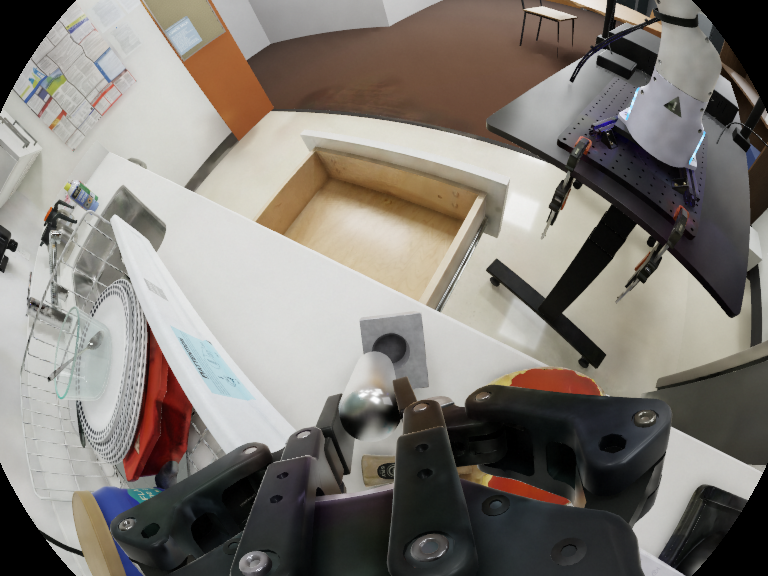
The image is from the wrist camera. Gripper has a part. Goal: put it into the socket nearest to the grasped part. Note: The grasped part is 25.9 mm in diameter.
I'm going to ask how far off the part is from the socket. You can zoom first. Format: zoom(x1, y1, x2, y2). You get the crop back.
zoom(310, 310, 440, 440)
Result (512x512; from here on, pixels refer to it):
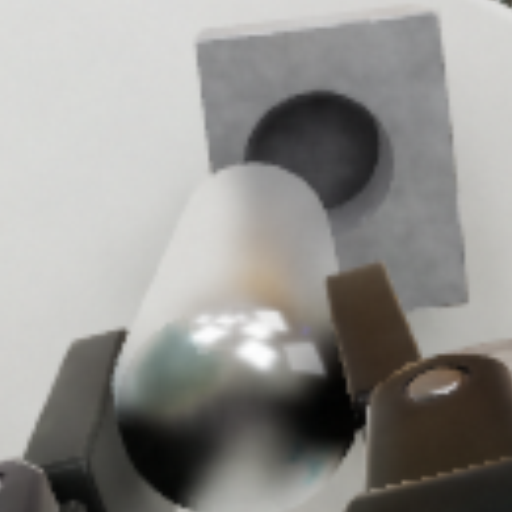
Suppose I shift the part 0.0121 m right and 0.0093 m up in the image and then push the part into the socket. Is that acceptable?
Yes. It's already straight, so go ahead.
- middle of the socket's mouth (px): (318, 165)
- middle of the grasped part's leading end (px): (255, 234)
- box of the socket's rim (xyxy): [243, 91, 393, 238]
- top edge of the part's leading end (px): (254, 161)
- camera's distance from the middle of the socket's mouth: 21.7 cm
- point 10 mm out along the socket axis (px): (322, 175)
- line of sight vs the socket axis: 10°
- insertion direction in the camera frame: [-0.04, 0.05, 1.00]
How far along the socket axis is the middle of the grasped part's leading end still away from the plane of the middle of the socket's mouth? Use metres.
Can't tell exactly from nearly end-on: roughly 0.0060 to 0.0280 m. A look from the side would settle it.
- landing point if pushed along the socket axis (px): (254, 214)
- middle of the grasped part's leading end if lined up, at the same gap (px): (324, 181)
